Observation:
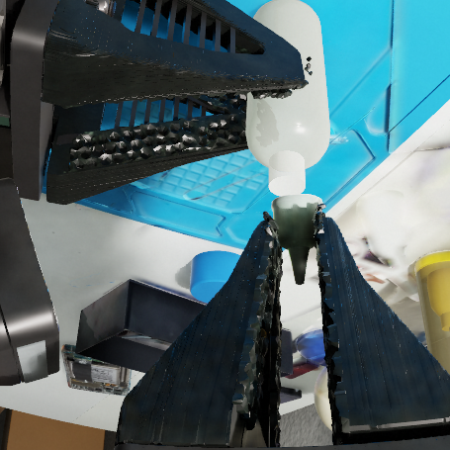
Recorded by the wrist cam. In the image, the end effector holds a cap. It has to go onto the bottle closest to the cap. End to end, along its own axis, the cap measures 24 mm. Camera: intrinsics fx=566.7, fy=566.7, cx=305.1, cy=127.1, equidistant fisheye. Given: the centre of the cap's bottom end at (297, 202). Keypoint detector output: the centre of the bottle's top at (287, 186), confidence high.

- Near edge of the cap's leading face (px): (297, 193)
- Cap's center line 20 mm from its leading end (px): (299, 270)
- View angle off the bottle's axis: 54.7 degrees
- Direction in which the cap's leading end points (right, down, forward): [-0.04, -0.89, 0.45]
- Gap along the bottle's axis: 5.3 mm
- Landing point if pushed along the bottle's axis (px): (296, 187)
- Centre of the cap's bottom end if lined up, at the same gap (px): (287, 201)
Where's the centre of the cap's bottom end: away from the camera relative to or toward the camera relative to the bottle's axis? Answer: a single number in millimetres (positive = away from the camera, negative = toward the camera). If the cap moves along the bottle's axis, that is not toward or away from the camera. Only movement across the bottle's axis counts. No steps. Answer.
0.6
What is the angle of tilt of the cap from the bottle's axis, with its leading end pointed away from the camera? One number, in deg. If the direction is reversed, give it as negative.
-14.1
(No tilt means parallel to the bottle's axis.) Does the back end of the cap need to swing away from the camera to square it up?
No
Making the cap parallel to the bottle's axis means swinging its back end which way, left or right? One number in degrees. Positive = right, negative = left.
-0.7
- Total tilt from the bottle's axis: 14.1 degrees
